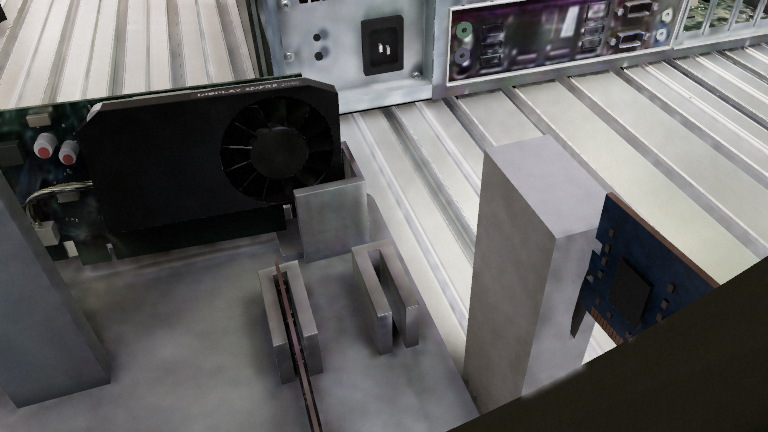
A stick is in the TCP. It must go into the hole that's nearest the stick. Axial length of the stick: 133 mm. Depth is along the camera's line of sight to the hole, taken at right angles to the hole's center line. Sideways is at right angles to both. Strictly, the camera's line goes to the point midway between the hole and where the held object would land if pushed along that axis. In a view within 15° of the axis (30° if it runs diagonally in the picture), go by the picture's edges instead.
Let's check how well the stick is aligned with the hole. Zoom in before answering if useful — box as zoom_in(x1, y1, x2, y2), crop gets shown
zoom_in(368, 10, 768, 410)
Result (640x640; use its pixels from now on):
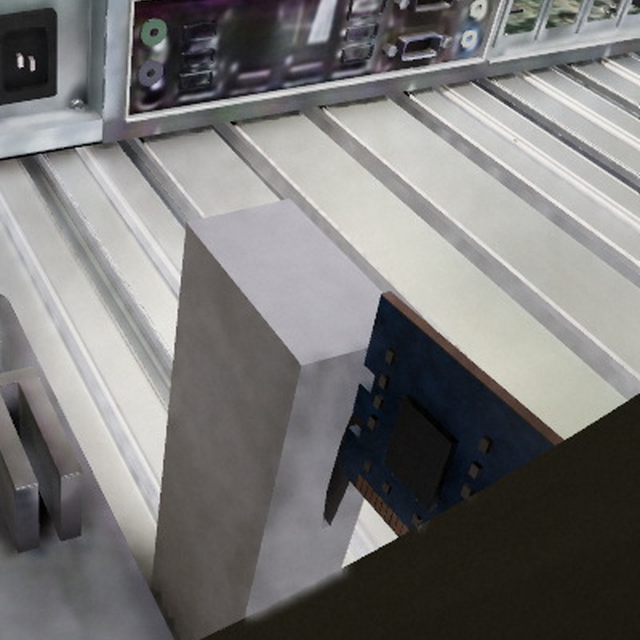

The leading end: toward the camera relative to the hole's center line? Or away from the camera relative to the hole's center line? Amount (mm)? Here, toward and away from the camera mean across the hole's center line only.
20.5 mm toward

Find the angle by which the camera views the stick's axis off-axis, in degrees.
58

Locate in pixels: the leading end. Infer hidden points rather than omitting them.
[362, 386]

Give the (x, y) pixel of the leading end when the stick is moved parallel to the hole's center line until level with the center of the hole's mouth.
[344, 365]

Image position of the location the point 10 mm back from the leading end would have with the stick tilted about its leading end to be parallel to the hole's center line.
[410, 442]

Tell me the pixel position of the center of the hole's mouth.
[344, 464]

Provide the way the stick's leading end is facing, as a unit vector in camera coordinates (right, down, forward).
[-0.35, -0.58, 0.74]

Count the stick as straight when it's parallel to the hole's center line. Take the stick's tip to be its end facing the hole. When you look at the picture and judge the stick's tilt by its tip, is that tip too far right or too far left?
The tip is too far left.

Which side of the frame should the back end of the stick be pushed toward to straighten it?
Left

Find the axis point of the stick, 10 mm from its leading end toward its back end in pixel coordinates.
[414, 439]
